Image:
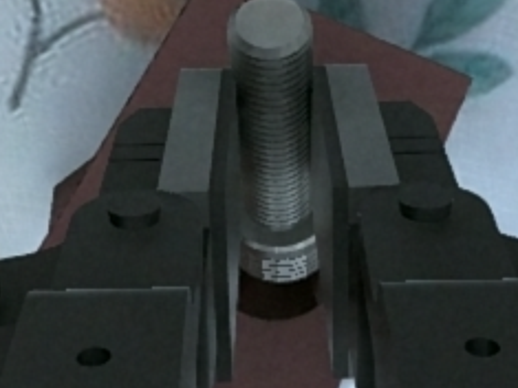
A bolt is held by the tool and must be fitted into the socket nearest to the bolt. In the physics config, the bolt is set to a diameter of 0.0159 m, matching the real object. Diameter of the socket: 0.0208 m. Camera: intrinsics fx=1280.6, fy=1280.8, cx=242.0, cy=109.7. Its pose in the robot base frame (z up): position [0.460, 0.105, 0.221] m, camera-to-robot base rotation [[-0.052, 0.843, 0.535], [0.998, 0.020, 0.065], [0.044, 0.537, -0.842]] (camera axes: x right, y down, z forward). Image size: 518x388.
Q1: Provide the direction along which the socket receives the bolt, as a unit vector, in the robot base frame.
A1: [0.89, 0.00, -0.46]
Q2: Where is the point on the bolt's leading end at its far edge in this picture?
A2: [291, 188]
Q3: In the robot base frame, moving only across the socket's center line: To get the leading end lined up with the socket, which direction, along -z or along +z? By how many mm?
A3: 0.2 mm -z
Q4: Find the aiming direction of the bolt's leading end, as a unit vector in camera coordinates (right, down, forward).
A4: [0.05, 0.57, 0.82]
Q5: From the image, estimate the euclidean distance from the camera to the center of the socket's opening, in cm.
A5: 19.4 cm
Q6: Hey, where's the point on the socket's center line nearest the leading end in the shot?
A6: [277, 233]
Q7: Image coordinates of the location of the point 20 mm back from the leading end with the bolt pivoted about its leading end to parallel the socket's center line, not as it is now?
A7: [294, 172]
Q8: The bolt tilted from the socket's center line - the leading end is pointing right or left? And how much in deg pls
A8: 8 deg right
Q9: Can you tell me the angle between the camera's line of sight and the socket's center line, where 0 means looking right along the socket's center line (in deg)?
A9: 24
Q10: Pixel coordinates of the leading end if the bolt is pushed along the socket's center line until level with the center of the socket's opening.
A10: [275, 256]
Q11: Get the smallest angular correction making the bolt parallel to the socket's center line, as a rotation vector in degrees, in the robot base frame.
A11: [-3, 5, -6]
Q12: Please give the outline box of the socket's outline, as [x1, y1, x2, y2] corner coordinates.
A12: [202, 192, 341, 321]
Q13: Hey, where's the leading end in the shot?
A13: [280, 235]
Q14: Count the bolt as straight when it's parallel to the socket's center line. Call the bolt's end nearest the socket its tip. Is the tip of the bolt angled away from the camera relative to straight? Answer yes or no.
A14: no
